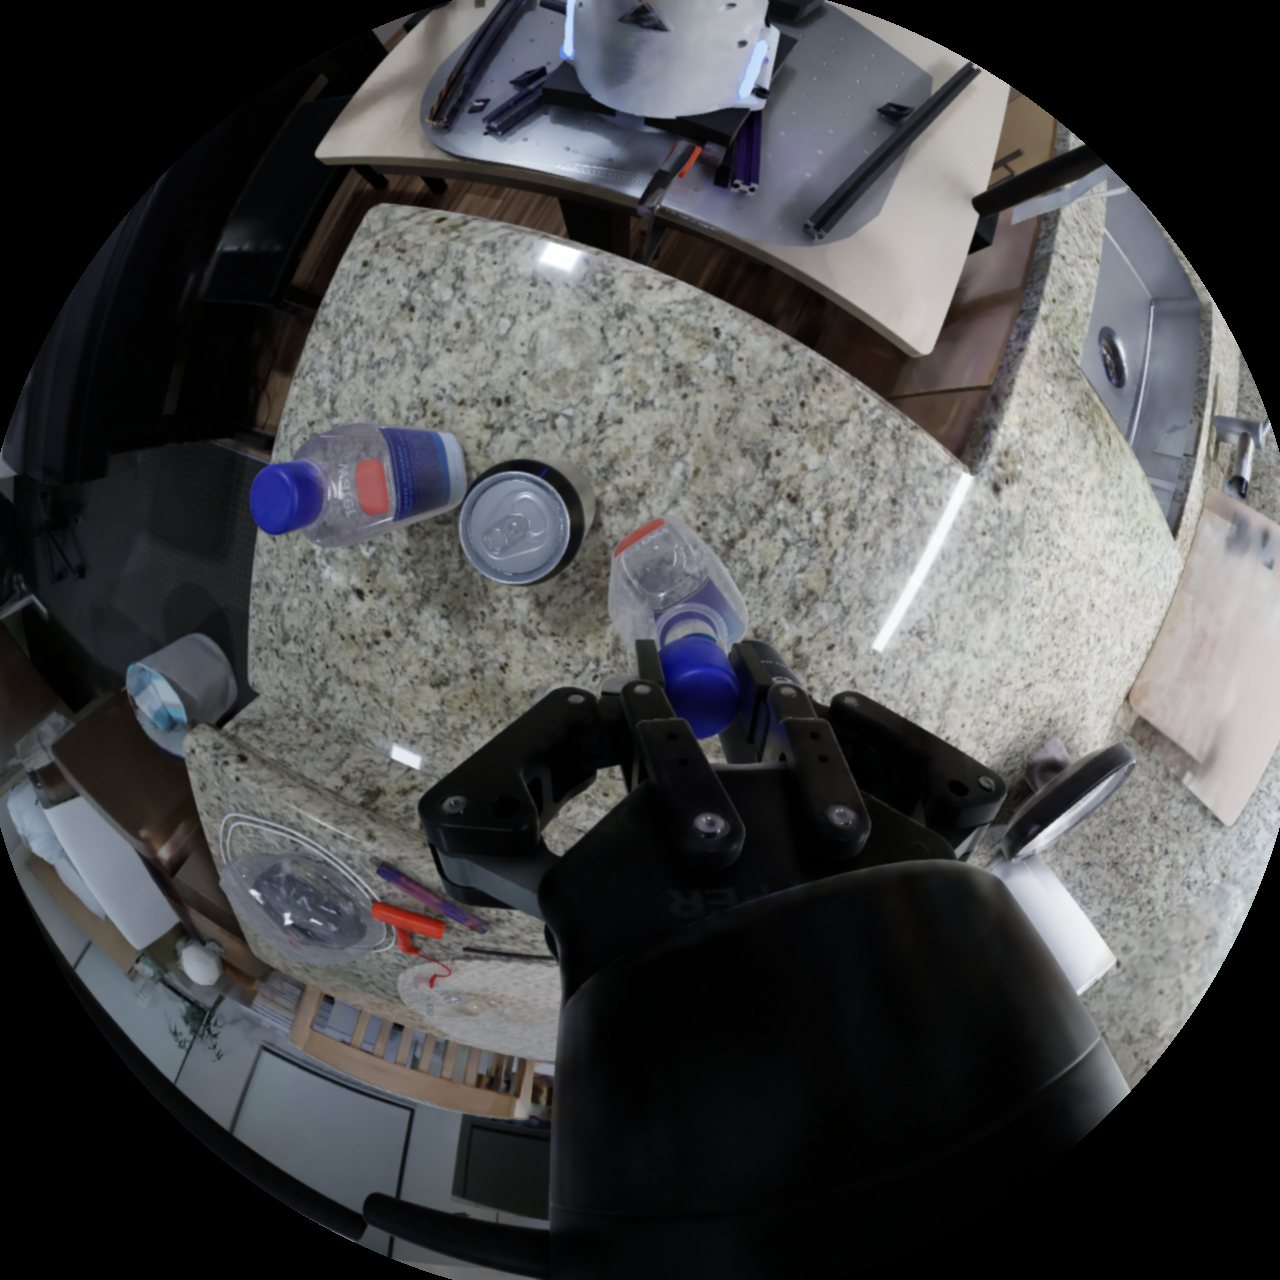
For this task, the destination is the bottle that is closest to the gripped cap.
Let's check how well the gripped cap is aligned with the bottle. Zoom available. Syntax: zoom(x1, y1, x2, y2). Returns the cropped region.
zoom(610, 590, 770, 750)
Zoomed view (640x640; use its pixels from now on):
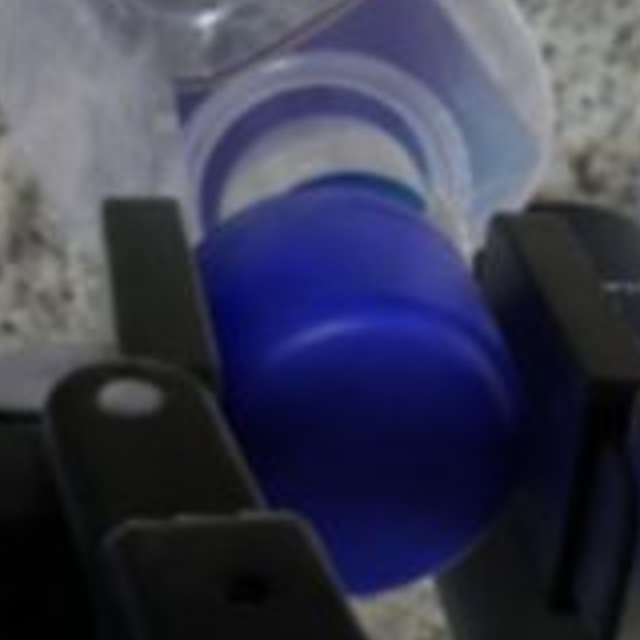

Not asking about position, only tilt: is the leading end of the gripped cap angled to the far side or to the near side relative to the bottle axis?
near side

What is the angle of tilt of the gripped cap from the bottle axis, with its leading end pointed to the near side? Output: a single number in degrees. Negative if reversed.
2

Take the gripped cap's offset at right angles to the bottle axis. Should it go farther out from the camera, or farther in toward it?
Farther in toward the camera, 1.9 mm.

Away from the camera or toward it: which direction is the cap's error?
Away from the camera.

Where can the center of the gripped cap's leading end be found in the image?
(318, 334)

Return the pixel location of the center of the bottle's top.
(344, 276)

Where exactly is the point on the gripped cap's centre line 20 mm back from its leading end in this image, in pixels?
(355, 446)

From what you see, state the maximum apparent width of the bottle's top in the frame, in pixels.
263 px

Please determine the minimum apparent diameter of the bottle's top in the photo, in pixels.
234 px

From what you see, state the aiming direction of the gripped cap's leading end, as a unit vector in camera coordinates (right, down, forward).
[-0.06, -0.41, 0.91]

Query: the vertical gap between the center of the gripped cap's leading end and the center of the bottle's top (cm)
0.59 cm

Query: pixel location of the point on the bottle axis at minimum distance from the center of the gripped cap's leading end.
(354, 303)

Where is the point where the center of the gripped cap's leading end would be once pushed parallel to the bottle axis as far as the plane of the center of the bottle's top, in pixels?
(310, 306)
